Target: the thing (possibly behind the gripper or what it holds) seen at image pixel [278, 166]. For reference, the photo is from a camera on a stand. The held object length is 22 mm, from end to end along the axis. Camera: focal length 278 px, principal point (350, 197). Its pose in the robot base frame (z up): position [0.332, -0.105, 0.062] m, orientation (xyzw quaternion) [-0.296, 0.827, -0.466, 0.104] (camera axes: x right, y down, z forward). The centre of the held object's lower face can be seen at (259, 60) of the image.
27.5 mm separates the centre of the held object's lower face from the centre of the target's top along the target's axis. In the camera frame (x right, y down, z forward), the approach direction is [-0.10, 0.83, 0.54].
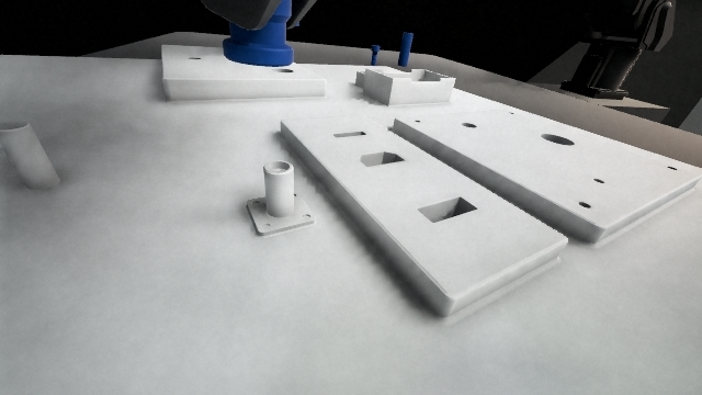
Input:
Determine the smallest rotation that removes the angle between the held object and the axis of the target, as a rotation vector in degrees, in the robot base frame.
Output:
[-1, 1, 0]
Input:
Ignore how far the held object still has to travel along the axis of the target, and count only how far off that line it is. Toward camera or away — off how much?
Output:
2.1 mm toward the camera.
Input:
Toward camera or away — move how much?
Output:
2.1 mm away from the camera.
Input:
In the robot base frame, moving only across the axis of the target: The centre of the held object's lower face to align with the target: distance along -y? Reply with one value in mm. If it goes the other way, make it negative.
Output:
3.7
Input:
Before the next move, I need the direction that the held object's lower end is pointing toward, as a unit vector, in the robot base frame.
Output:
[0.02, 0.01, -1.00]
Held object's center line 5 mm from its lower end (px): (258, 34)
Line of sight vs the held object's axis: 81°
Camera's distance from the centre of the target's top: 8.2 cm
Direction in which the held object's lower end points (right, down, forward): [-0.13, 0.83, 0.54]
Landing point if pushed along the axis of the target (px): (267, 170)
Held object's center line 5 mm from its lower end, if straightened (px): (258, 34)
